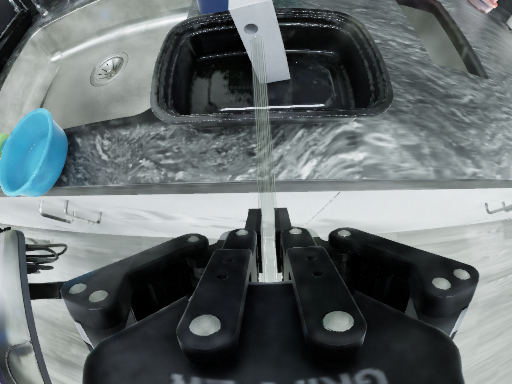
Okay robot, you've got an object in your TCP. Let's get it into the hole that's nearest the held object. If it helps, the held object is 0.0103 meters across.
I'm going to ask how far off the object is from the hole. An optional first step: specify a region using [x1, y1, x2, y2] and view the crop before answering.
[210, 0, 310, 100]
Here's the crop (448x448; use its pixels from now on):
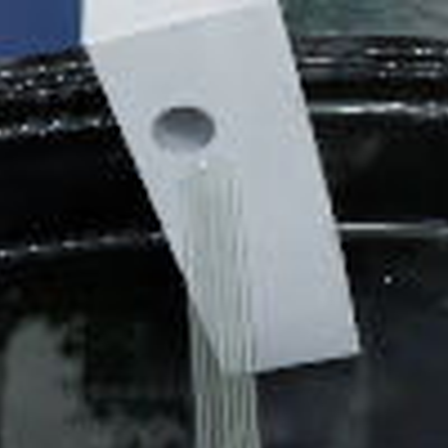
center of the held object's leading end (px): x=209, y=177
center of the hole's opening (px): x=183, y=130
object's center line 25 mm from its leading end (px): x=215, y=263
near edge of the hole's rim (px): x=180, y=105
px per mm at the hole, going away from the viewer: 3.9
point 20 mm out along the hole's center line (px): x=188, y=193
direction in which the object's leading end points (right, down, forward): [-0.04, -0.96, 0.28]
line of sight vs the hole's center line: 37 degrees
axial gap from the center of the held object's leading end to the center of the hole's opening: 13.5 mm
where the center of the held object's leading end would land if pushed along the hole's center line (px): x=205, y=136
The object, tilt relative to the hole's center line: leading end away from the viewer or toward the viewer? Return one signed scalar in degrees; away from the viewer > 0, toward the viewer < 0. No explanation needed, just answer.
+1
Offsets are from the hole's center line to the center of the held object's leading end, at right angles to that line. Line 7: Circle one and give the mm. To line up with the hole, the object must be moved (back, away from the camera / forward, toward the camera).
Forward, toward the camera, 1.9 mm
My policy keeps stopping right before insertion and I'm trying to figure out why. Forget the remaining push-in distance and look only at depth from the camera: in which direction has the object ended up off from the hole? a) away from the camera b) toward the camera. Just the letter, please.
a
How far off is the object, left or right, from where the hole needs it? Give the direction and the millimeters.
4.1 mm right
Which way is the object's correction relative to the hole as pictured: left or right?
Left
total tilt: 1 degree
